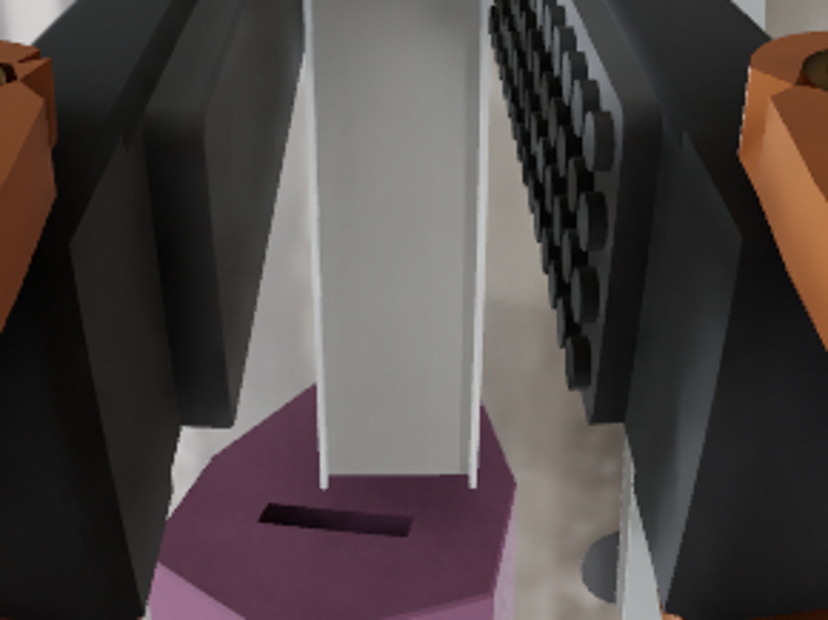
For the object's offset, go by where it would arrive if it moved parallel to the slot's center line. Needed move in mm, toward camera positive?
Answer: -6 mm
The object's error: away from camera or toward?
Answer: Toward the camera.
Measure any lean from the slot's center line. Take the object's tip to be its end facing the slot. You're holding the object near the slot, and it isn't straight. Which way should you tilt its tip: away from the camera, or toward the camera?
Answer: toward
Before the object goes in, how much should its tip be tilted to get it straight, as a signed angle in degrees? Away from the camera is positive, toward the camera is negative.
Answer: -6°
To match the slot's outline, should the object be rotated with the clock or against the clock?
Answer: with
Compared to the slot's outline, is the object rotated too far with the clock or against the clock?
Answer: against
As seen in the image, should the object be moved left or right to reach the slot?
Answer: Left
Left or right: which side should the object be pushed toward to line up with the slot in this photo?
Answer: left
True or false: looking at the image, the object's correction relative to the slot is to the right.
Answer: False
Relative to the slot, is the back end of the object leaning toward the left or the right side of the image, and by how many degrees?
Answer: Toward the right side, 2 degrees
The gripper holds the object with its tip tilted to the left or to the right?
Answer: The tip is tilted to the left.
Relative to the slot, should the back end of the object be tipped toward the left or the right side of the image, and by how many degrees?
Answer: Toward the left side, 2 degrees
